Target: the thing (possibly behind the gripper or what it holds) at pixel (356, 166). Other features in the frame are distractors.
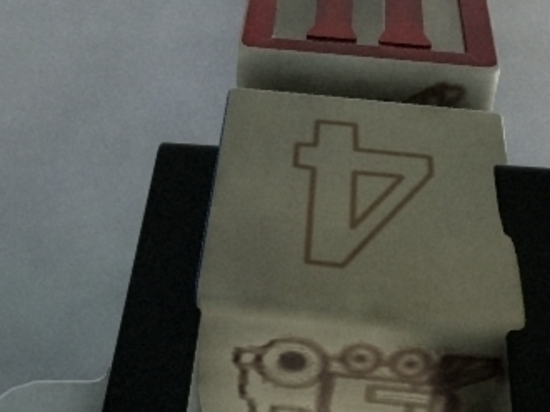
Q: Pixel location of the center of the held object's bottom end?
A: (352, 179)
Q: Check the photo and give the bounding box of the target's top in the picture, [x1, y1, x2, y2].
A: [227, 46, 502, 274]
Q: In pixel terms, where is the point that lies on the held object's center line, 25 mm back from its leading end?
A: (346, 366)
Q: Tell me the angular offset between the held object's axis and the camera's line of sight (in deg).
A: 47°
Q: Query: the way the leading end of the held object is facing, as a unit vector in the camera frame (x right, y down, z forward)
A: [0.09, -0.63, 0.77]
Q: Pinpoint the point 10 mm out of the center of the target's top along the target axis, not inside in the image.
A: (355, 221)
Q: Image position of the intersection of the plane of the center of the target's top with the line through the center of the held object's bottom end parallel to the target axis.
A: (352, 165)
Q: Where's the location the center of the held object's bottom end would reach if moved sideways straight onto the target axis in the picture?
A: (356, 180)
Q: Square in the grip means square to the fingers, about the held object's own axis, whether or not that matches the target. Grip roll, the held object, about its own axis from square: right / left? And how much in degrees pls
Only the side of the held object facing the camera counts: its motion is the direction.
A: Right, 2°
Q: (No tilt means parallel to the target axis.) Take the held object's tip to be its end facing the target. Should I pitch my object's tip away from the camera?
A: Yes.
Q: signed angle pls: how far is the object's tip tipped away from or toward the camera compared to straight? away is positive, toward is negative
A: -9°
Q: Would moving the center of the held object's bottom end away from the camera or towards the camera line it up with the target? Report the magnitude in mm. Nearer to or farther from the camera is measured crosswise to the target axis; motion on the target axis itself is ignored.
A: Away, 0.1 mm
